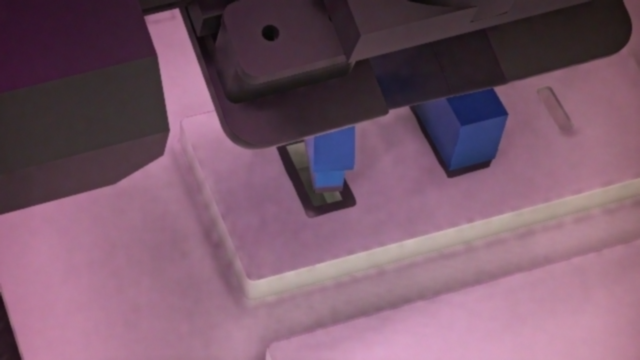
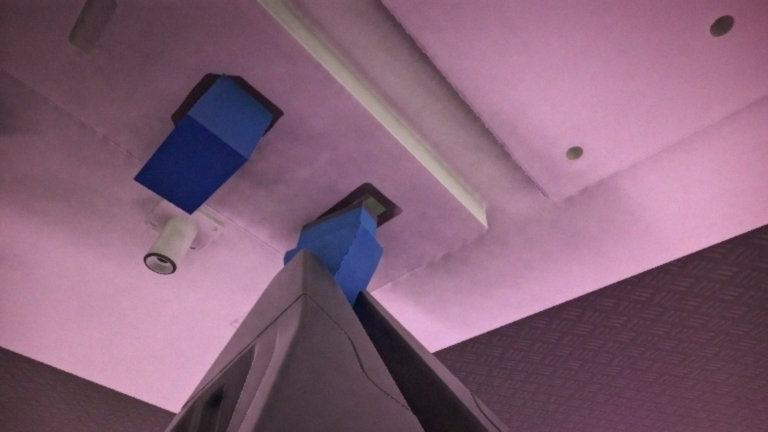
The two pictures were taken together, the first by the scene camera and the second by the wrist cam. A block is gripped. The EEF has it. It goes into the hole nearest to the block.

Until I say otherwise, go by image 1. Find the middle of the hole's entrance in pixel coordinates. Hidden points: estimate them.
[314, 171]
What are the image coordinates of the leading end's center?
[321, 161]
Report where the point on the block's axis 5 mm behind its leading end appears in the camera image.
[323, 147]
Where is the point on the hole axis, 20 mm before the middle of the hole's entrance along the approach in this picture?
[322, 116]
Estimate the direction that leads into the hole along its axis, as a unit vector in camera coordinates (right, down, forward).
[-0.09, 0.61, 0.79]
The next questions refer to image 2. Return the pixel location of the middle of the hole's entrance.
[350, 220]
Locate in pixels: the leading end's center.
[339, 221]
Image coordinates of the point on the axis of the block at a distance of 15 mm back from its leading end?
[329, 268]
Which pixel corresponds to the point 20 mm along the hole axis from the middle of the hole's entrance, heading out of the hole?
[338, 283]
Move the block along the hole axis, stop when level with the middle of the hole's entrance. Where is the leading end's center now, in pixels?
[340, 217]
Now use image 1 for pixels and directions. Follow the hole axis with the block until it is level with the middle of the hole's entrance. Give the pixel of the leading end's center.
[321, 165]
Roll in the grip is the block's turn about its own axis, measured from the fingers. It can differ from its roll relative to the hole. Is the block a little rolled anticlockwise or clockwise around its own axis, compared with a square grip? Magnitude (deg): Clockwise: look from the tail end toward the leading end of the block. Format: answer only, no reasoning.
clockwise, 13 degrees
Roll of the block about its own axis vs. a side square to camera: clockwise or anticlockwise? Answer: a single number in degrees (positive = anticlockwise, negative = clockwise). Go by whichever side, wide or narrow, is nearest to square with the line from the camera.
+15
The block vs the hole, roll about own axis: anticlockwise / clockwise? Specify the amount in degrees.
clockwise, 12 degrees
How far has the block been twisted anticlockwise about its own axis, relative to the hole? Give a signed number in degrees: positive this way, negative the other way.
-12
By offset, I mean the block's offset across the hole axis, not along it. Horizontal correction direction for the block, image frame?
left
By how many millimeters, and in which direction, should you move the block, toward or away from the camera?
2 mm toward the camera
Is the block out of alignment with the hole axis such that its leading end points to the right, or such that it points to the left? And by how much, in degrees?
0 degrees
